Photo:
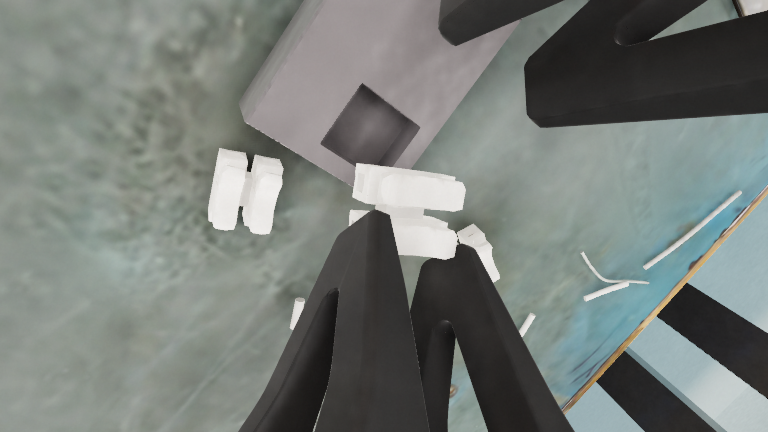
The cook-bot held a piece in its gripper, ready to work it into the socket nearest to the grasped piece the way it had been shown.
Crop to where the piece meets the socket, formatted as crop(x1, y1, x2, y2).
crop(220, 60, 470, 310)
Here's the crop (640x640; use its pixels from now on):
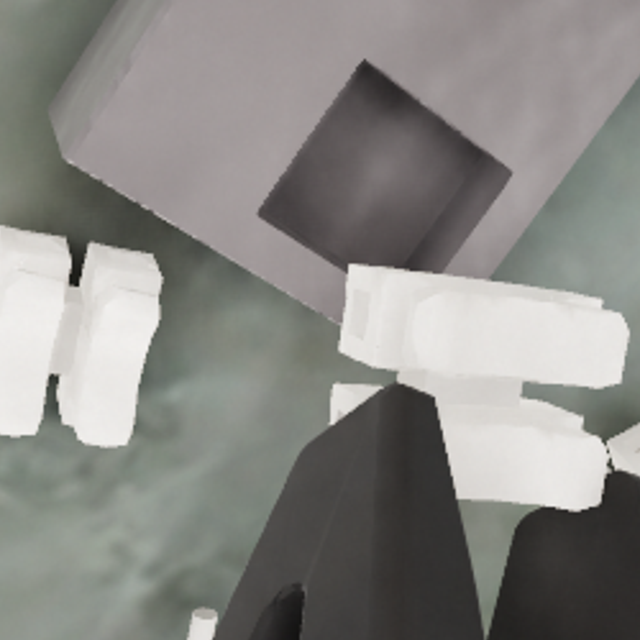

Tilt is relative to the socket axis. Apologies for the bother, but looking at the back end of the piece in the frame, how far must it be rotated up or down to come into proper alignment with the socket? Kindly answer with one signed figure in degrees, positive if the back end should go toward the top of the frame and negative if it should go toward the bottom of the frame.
-15°

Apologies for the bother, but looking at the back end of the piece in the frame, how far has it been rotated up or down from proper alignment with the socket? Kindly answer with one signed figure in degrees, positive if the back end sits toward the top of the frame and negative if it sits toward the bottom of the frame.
+15°

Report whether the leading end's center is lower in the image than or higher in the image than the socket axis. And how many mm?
lower, 7.4 mm

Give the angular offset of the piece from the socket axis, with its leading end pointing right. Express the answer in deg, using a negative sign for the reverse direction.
-5

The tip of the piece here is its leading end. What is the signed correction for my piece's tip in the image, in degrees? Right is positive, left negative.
5°

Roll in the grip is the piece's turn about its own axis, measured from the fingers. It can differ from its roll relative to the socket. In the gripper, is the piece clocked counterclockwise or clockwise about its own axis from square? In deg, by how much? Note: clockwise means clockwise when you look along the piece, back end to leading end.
counterclockwise, 15°

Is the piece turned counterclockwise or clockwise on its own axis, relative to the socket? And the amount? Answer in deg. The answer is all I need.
counterclockwise, 24°

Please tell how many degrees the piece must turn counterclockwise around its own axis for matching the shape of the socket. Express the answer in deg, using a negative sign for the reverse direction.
-24

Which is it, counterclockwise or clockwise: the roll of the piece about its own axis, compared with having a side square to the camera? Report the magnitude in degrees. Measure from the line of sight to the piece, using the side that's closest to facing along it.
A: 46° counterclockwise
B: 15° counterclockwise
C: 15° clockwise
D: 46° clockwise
B
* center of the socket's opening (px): (389, 193)
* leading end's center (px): (440, 376)
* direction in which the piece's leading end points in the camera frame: [-0.41, -0.18, 0.89]
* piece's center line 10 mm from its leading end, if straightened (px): (485, 430)
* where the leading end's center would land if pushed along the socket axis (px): (348, 266)
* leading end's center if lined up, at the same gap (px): (492, 288)
